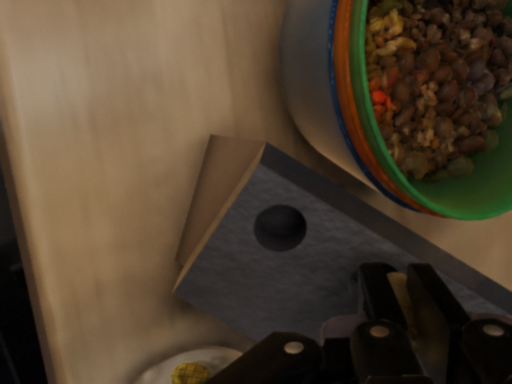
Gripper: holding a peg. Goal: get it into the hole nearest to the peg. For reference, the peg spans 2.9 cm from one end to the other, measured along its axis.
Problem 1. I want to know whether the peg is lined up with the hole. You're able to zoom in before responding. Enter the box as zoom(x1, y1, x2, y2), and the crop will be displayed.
zoom(300, 220, 460, 380)
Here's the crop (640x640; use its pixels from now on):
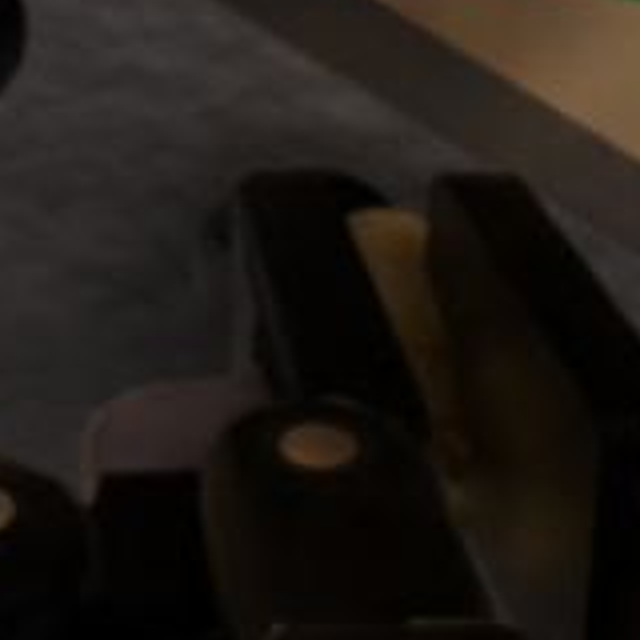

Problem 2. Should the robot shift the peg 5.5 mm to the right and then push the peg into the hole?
Not yet. That move goes the wrong way. Swing the peg's rear end 3° nearer to the camera, pivoting on its leading end. Move the peg 5.5 mm to the left. Then push it straight in.
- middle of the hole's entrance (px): [298, 258]
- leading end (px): [372, 270]
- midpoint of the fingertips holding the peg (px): [373, 288]
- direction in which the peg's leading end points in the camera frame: [0.13, -0.49, 0.86]
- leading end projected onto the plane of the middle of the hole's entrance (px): [369, 250]
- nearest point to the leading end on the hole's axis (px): [300, 277]
